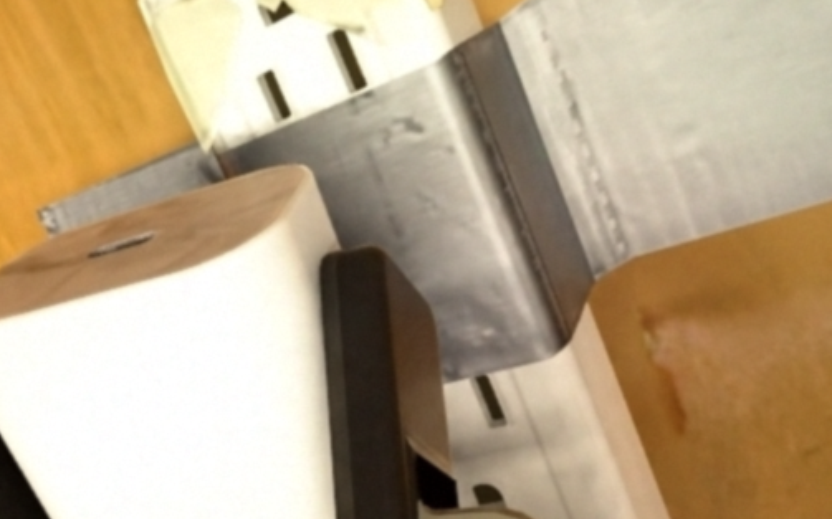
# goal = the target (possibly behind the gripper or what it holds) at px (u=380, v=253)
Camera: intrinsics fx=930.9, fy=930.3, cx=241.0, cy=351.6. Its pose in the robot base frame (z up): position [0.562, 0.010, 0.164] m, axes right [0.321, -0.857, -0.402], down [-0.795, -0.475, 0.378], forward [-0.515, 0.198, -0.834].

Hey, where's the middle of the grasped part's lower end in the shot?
(230,343)

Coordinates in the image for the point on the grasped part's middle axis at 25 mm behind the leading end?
(164,458)

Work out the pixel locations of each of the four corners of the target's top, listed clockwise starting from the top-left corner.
(214,155), (441,52), (558,358), (330,416)

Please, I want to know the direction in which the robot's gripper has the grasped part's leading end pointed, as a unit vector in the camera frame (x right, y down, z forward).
[0.28, -0.51, 0.82]

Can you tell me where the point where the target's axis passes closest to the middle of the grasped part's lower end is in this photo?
(305,331)

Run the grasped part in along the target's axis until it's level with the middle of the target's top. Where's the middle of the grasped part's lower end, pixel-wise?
(316,265)

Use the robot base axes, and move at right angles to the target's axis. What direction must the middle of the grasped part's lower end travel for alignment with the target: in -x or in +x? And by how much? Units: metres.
+x, 0.0068 m

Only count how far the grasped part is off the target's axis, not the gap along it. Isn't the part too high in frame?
No

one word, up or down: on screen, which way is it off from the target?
down

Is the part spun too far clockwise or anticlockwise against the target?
clockwise

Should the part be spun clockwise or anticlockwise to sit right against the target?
anticlockwise

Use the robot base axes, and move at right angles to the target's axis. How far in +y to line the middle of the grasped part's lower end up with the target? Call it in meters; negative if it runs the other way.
-0.0084

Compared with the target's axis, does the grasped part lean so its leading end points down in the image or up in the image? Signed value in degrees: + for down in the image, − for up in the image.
-7

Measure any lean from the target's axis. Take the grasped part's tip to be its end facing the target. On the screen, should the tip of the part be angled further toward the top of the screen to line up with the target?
No

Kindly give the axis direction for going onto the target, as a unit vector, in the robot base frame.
[0.00, 0.00, -1.00]

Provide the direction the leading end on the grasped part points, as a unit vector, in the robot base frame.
[0.07, 0.16, -0.98]

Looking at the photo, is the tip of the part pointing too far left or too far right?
It's pointing too far left.

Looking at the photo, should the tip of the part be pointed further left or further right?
It should be pointed further right.

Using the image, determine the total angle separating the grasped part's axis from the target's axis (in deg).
10°
